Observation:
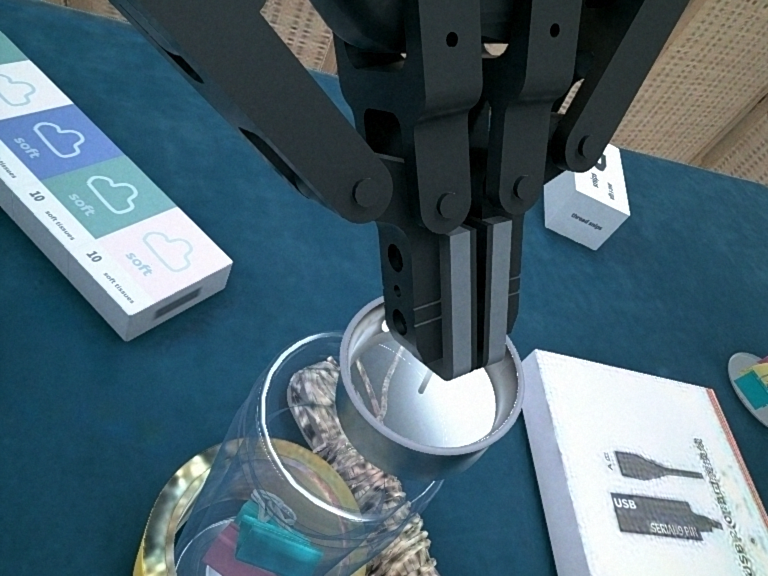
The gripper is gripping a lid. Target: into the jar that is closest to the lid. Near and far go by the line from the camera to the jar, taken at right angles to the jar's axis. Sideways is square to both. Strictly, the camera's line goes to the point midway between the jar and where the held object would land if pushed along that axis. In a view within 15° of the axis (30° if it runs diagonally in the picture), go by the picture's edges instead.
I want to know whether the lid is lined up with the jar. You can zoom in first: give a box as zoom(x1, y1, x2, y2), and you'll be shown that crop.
zoom(200, 136, 640, 576)
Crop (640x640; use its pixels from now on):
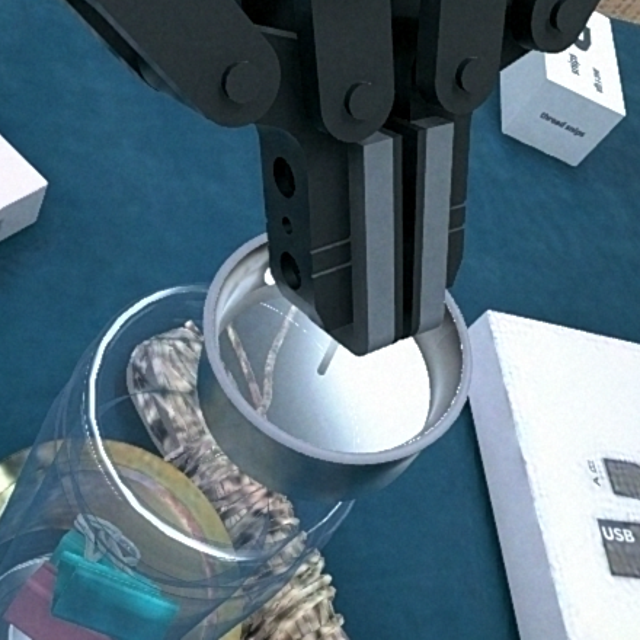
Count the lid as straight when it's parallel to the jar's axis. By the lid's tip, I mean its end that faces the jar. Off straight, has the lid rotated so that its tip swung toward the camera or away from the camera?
Away from the camera
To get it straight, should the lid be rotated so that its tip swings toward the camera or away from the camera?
Toward the camera
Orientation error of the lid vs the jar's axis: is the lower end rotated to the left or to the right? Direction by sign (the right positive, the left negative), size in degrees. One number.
+9
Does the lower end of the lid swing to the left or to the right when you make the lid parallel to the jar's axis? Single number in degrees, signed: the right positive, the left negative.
-9
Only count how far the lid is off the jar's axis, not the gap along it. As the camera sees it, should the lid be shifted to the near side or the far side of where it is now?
the near side
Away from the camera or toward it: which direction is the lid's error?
Away from the camera.
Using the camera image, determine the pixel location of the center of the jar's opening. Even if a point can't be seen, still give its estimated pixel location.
(232, 407)
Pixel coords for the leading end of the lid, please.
(313, 387)
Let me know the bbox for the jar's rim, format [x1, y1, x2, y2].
[101, 293, 352, 544]
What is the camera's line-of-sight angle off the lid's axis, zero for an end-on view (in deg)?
32°
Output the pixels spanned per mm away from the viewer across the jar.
4.2
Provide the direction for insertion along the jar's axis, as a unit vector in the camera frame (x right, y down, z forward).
[-0.38, 0.60, 0.70]
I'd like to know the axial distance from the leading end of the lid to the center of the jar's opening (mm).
8 mm
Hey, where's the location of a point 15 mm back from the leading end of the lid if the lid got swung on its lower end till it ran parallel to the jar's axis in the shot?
(346, 351)
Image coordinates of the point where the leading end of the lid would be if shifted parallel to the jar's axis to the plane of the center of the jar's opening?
(297, 405)
